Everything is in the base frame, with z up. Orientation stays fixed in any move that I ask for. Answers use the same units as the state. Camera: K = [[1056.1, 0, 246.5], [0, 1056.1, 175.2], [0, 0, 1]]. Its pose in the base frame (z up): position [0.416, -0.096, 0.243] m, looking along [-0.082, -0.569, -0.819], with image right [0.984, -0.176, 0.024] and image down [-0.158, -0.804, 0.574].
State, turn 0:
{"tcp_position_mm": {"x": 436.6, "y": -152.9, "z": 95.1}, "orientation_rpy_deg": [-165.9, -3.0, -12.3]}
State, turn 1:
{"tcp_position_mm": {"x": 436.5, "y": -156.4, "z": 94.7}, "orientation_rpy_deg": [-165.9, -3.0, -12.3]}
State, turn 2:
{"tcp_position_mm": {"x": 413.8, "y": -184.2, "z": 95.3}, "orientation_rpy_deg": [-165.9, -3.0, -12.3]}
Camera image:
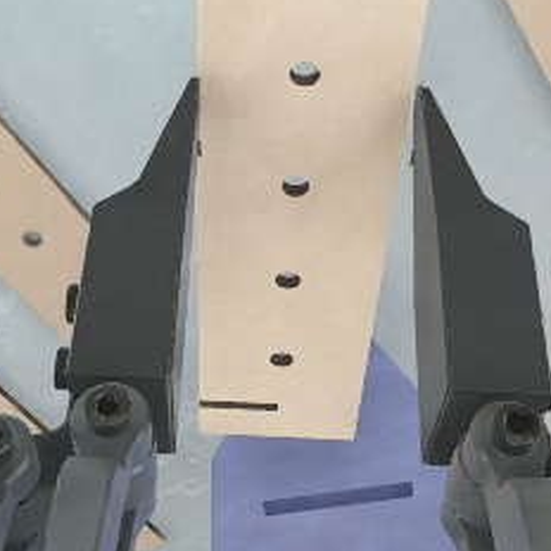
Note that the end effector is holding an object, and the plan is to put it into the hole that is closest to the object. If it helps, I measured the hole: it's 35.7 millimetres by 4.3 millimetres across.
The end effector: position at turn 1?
{"x": 436.5, "y": -156.4, "z": 94.7}

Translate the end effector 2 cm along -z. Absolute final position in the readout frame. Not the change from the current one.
{"x": 413.8, "y": -184.2, "z": 75.3}

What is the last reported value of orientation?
[-165.9, -3.0, -12.3]
